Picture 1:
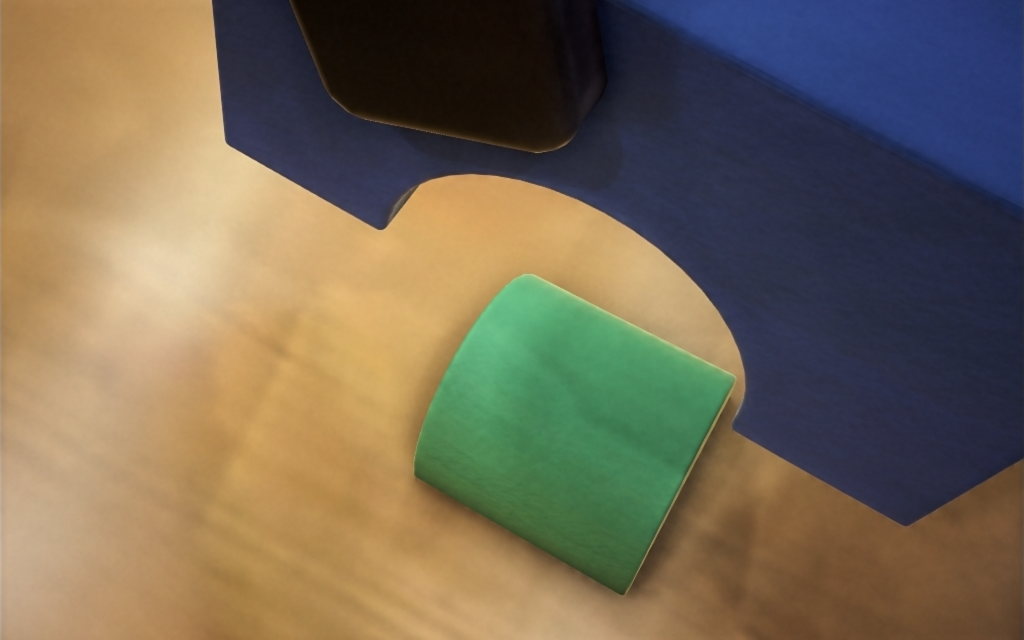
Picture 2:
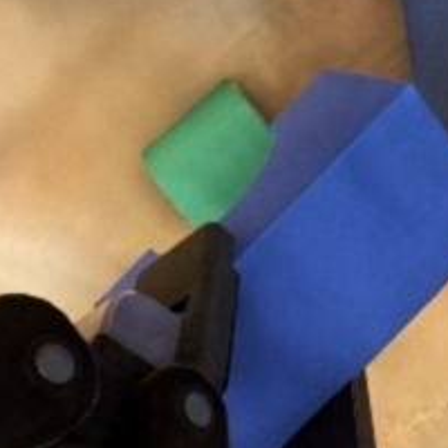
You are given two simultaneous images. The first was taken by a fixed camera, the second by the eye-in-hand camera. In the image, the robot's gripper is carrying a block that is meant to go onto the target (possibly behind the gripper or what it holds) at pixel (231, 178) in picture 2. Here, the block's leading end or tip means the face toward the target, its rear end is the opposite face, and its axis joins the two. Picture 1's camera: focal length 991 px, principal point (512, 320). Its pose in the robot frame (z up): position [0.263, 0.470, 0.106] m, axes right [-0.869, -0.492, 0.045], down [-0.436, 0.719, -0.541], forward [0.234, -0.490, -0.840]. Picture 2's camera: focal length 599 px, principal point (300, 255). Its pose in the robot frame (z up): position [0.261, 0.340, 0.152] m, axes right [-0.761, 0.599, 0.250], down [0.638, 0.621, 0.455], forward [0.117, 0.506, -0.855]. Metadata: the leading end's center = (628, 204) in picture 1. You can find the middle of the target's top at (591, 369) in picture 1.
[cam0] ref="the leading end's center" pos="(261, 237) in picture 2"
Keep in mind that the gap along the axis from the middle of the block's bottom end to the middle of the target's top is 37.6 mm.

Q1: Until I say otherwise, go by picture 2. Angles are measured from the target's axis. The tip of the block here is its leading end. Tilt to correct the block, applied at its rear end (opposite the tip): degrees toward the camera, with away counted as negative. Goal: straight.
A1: -4°

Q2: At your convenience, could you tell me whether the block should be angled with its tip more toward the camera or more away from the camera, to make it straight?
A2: Toward

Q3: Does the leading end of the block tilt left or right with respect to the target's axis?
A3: Left

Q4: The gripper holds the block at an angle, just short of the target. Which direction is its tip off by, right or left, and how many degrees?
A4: Left, 8 degrees

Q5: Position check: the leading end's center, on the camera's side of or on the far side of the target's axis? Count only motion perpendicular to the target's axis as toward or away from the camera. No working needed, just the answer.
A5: Far side

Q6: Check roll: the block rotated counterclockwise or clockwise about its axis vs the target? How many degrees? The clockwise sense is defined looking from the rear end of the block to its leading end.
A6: Counterclockwise, 2°

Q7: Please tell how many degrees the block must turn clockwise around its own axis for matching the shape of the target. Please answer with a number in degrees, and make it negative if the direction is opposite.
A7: 2

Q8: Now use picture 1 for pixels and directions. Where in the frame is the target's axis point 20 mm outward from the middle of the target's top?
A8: (610, 286)

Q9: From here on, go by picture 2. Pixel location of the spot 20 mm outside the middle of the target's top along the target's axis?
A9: (242, 205)

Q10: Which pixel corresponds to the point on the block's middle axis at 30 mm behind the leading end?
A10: (306, 285)

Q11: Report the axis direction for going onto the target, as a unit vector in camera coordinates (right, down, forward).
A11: [-0.25, -0.46, 0.85]

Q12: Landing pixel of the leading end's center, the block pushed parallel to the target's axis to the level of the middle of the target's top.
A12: (236, 181)

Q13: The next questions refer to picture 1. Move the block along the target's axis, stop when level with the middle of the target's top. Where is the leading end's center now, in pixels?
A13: (589, 380)
